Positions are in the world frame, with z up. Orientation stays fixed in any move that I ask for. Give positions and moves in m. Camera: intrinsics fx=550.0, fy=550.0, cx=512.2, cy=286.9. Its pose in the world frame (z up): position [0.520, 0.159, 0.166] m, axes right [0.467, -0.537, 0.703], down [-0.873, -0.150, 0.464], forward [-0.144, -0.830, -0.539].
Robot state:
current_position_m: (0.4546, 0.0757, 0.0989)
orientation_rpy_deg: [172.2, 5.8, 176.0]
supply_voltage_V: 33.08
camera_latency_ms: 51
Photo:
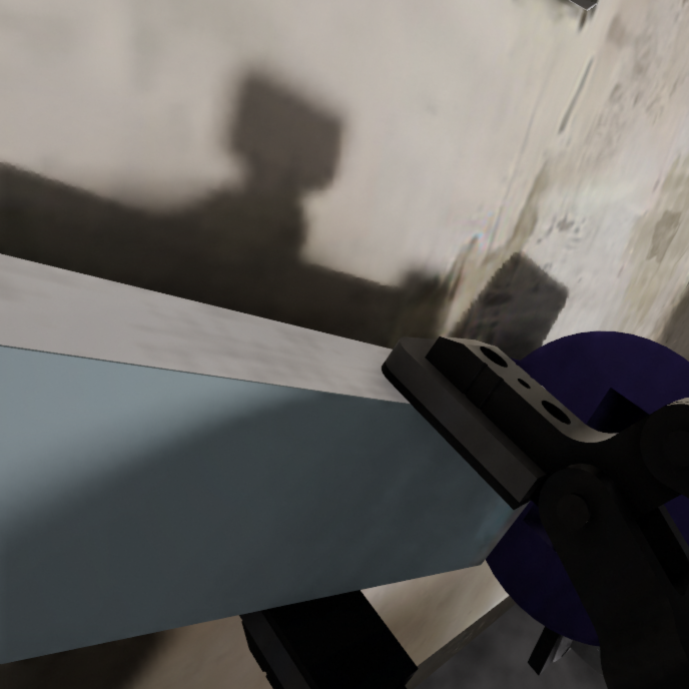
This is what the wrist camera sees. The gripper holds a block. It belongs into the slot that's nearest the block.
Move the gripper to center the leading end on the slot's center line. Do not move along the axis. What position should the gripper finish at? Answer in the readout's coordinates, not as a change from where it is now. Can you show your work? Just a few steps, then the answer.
Now at (0.4546, 0.0757, 0.0989)
Move by (0.0079, -0.0014, 0.0105)
x: 0.4546 + 0.0079 = 0.4625
y: 0.0757 - 0.0014 = 0.0743
z: 0.0989 + 0.0105 = 0.1094
=> (0.4625, 0.0743, 0.1094)
